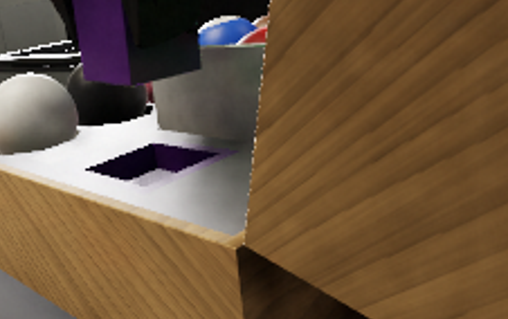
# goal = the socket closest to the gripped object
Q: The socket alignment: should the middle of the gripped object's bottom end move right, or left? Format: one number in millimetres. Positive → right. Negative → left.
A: -1.3

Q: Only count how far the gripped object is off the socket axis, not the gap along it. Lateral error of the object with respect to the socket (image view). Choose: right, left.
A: Right

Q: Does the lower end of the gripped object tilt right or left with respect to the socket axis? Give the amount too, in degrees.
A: Left, 2°

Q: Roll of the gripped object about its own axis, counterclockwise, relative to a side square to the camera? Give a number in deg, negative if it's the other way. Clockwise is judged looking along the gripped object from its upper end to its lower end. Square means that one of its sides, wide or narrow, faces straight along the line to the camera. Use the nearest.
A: 36

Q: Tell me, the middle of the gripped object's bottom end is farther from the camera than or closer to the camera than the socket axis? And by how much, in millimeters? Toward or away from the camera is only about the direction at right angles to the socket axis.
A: Farther, 5.8 mm

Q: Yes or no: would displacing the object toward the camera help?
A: Yes

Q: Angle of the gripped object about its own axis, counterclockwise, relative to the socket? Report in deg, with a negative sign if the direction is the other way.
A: -3

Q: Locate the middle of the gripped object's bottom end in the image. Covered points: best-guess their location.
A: (142, 75)

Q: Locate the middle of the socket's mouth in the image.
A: (149, 161)

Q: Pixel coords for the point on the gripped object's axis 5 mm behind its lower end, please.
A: (139, 56)

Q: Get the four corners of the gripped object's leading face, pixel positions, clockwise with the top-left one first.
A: (83, 81), (150, 66), (203, 69), (132, 87)

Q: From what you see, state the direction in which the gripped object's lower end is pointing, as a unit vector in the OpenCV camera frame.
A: [0.12, 0.96, 0.25]

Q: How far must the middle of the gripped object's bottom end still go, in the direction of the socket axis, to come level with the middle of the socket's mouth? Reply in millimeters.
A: 21.2 mm

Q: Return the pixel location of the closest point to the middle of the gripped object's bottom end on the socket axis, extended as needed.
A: (137, 80)

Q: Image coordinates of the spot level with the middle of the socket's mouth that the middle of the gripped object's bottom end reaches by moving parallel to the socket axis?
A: (153, 154)
